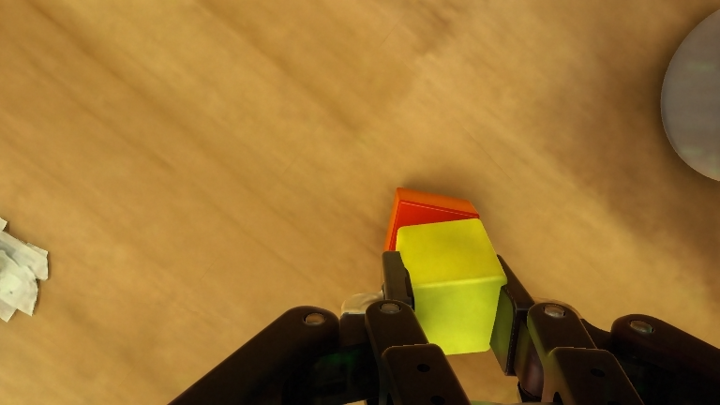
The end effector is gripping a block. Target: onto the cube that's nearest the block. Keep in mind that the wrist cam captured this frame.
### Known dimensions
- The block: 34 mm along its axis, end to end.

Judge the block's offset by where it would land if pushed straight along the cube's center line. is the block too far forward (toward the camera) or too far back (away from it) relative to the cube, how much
too far forward, 3.5 mm

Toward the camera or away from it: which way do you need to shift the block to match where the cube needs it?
Away

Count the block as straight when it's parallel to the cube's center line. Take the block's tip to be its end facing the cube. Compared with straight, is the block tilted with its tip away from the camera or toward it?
It's tilted with its tip toward the camera.

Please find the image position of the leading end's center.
(434, 255)

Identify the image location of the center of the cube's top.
(431, 246)

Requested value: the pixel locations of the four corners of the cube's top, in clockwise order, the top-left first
(398, 199), (481, 214), (462, 291), (383, 276)

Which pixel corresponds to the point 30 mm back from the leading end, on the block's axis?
(448, 311)

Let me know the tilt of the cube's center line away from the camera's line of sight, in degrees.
18.0 degrees

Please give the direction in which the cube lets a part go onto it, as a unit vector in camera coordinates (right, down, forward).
[0.04, -0.21, 0.98]

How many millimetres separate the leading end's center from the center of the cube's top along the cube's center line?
22.2 mm

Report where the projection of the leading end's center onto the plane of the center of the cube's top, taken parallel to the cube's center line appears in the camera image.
(428, 238)

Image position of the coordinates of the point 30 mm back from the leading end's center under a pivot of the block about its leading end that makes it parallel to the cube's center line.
(445, 287)
